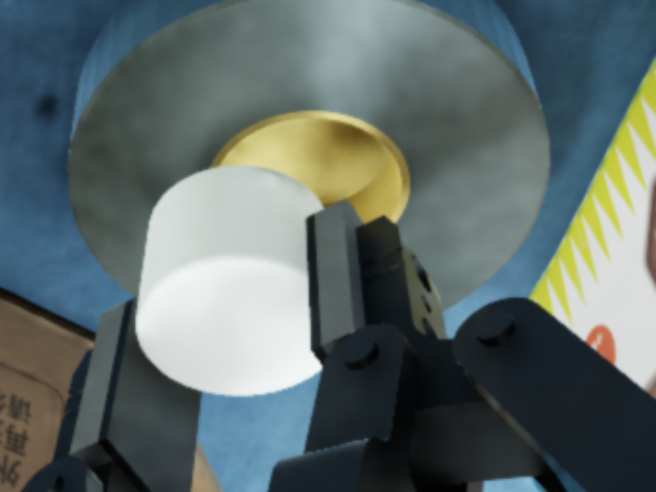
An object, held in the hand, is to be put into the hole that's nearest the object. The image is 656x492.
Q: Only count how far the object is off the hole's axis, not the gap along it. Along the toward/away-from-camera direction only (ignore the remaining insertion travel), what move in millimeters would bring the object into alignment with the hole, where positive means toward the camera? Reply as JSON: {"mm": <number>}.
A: {"mm": -4}
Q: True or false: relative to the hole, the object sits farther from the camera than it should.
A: False
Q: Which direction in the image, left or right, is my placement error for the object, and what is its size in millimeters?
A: Left, 13 mm
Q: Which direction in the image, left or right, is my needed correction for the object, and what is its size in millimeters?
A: Right, 13 mm
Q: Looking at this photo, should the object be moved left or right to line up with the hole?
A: It should be moved right.
